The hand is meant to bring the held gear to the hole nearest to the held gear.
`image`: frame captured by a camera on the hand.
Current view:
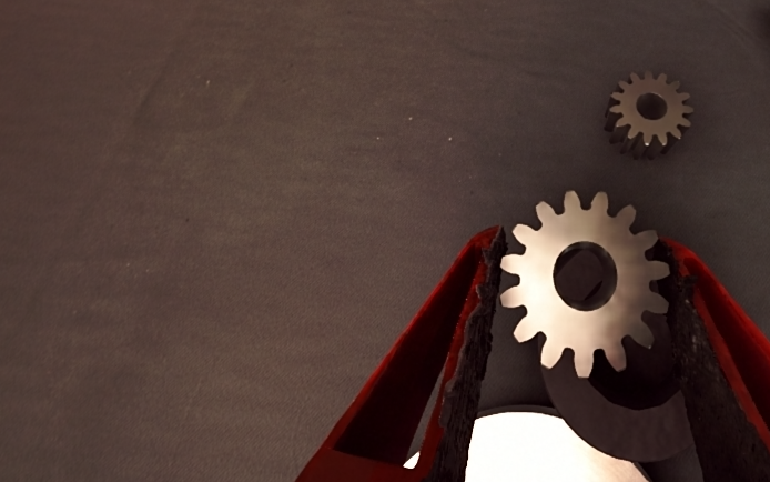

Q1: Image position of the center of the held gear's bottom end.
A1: (579, 273)

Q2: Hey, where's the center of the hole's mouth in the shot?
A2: (634, 336)

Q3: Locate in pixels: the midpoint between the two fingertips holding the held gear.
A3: (581, 252)

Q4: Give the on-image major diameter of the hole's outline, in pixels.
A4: 138

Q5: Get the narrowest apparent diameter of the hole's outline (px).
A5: 117

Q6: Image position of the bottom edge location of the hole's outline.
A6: (639, 410)

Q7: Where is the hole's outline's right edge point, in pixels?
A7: (693, 336)

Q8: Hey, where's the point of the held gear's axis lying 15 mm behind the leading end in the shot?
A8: (582, 274)

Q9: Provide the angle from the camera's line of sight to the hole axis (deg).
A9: 14

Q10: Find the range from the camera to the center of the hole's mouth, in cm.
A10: 14.4 cm

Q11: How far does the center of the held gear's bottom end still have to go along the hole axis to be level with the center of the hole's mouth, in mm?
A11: Can't tell exactly from nearly end-on: about 14 to 30 mm. A side view would settle it.

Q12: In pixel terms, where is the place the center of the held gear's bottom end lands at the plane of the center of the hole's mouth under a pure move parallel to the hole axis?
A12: (575, 272)

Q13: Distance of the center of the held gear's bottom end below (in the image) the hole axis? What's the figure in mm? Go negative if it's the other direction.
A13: -21.6

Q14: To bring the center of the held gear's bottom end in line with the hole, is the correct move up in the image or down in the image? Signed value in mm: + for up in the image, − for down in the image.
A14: -21.6

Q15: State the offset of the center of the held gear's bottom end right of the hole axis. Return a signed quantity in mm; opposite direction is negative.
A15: -21.1

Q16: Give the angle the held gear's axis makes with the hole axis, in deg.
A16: 0
